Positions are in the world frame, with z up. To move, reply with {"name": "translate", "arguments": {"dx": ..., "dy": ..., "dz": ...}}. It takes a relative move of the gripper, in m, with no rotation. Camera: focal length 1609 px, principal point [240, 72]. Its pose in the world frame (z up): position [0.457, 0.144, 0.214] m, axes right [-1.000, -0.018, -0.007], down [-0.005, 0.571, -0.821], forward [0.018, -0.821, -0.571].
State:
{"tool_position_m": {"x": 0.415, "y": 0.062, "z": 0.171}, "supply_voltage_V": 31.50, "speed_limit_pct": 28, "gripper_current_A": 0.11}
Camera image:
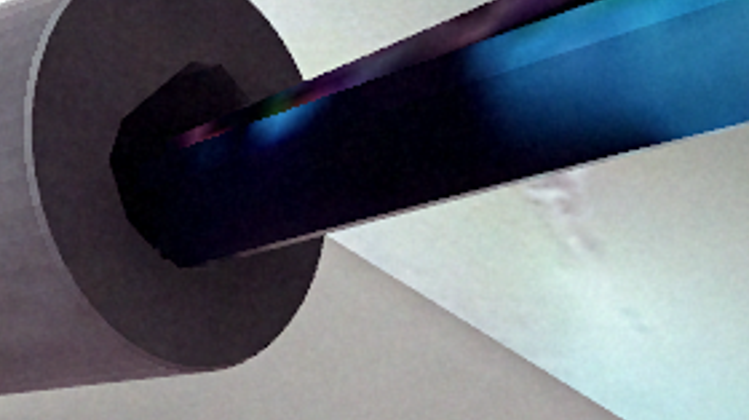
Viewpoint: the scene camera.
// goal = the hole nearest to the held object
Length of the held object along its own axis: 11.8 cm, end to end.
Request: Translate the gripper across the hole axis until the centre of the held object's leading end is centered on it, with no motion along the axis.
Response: {"name": "translate", "arguments": {"dx": -0.002, "dy": -0.005, "dz": 0.002}}
